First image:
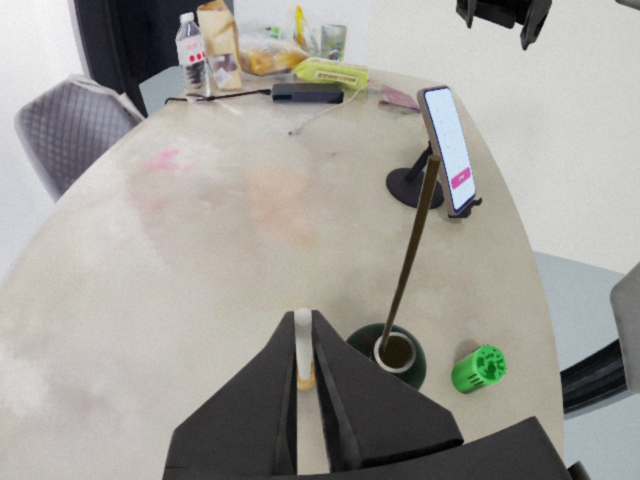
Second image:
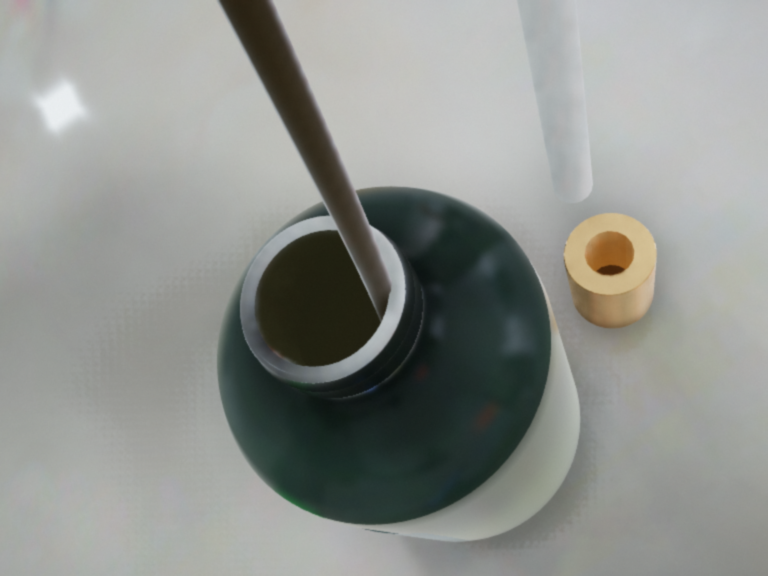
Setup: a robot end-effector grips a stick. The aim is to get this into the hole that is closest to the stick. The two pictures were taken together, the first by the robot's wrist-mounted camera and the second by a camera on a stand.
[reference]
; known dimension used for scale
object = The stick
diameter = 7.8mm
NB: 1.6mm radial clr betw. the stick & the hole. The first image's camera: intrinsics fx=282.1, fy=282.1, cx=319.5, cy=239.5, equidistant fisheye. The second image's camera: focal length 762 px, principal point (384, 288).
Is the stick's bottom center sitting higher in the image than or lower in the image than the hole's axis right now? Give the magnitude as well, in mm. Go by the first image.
lower, 8.3 mm
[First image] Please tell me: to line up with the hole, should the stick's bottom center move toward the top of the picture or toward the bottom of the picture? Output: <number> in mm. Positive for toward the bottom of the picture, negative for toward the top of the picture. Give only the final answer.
-8.3
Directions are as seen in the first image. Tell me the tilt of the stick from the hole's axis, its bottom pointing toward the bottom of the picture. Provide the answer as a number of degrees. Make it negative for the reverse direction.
0
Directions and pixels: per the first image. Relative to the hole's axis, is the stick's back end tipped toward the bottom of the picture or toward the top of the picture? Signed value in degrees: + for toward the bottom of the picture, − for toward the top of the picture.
0
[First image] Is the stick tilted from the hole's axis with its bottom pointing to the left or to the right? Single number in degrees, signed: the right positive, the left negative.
+1
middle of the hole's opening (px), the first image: (304, 372)
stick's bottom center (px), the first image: (304, 375)
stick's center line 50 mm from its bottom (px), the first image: (304, 355)
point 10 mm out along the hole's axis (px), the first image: (304, 369)
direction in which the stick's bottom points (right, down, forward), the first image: [-0.04, 0.64, 0.76]
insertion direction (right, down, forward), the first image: [-0.05, 0.65, 0.76]
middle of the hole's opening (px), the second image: (609, 253)
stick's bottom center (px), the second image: (573, 187)
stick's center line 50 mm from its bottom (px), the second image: (551, 34)
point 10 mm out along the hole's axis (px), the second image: (608, 236)
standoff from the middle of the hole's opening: 24.7 mm
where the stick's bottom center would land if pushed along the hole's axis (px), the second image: (580, 234)
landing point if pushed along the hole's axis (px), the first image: (304, 381)
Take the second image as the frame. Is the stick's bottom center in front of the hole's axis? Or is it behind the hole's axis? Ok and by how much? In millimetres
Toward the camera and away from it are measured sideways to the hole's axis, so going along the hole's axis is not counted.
behind, 5.7 mm
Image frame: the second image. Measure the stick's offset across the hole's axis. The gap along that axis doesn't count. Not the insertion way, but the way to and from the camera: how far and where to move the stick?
5.7 mm closer to the camera
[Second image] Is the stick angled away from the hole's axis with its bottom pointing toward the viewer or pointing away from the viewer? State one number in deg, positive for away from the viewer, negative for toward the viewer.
-1
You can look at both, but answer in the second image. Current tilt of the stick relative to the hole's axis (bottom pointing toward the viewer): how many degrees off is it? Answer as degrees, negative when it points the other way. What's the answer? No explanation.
+1
